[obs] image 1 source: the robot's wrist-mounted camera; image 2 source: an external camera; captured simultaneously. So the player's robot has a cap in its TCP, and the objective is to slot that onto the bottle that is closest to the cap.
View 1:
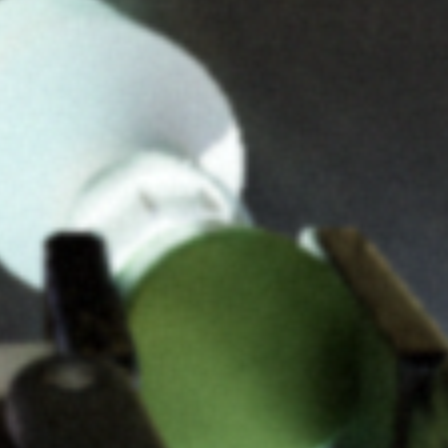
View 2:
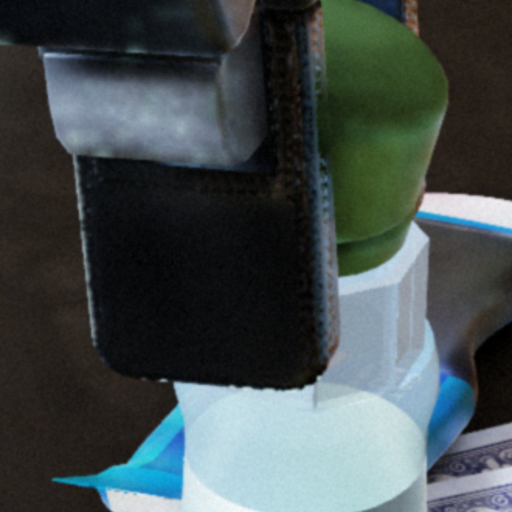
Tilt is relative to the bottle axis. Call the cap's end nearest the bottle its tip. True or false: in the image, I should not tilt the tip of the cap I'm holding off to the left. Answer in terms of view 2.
True
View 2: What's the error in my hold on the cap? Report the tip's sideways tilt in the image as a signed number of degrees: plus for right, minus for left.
-13°
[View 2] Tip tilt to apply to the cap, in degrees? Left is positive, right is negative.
-13°
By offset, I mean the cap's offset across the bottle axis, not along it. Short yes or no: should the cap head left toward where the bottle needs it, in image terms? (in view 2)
No
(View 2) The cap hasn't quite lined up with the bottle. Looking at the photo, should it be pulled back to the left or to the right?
It should be pulled back to the right.
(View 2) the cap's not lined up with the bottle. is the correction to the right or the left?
to the right
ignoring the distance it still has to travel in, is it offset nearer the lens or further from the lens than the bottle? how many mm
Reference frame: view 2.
nearer the lens, 1.5 mm
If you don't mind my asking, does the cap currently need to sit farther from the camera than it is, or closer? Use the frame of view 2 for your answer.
farther
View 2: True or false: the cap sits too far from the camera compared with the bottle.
False
